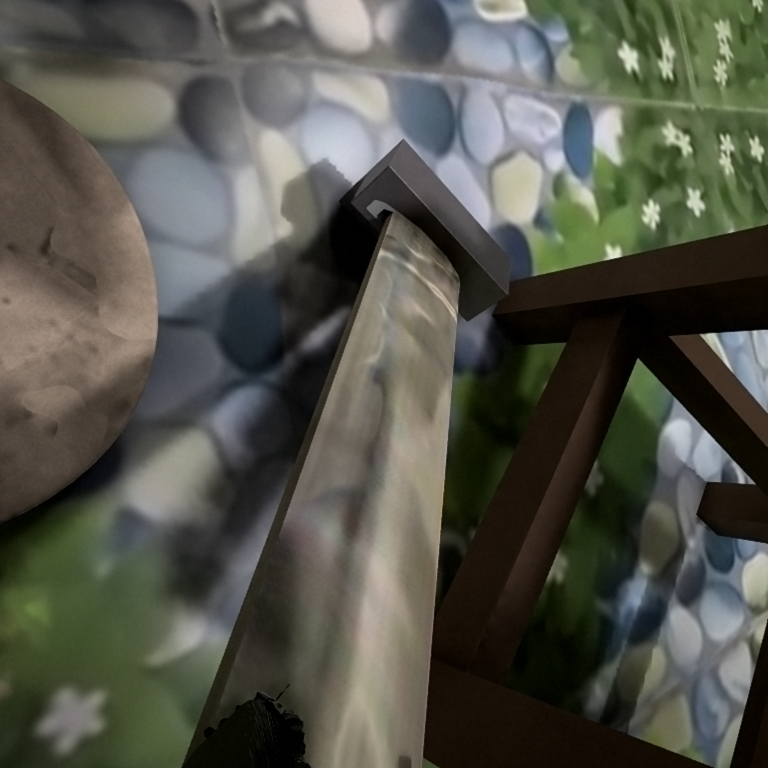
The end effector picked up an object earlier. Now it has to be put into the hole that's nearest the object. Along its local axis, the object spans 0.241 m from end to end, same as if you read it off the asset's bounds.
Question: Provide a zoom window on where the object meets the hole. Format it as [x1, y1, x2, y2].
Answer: [160, 160, 610, 610]
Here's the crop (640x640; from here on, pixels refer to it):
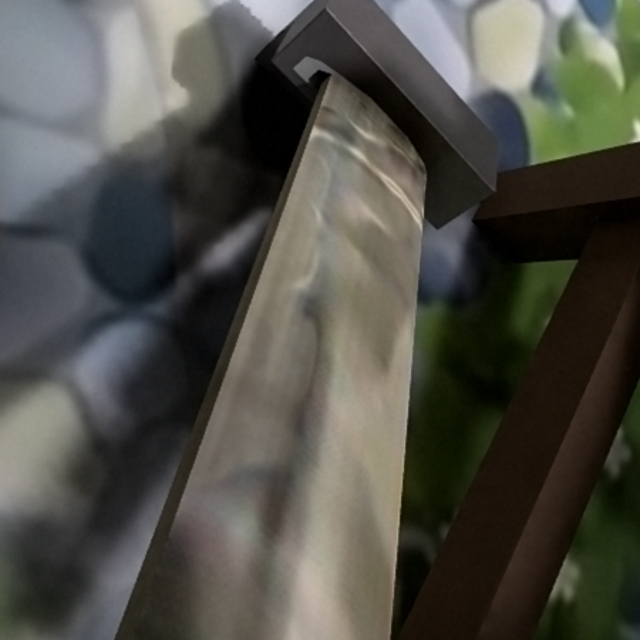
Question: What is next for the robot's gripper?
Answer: Tilt the object's tail end 2° left and 5° away from the camera, pivoting on its leading end. Shift the object 4.3 mm left. Then push it straight in.
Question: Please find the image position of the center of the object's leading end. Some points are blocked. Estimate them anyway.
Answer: (379, 126)
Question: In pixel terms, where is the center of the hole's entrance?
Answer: (367, 122)
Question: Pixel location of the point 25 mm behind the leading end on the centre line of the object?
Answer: (373, 158)
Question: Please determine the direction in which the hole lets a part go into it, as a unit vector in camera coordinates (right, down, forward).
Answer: [0.20, -0.63, 0.75]
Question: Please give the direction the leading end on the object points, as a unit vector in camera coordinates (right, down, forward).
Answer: [0.14, -0.58, 0.80]
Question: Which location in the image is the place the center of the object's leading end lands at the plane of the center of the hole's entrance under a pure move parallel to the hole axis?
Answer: (379, 125)
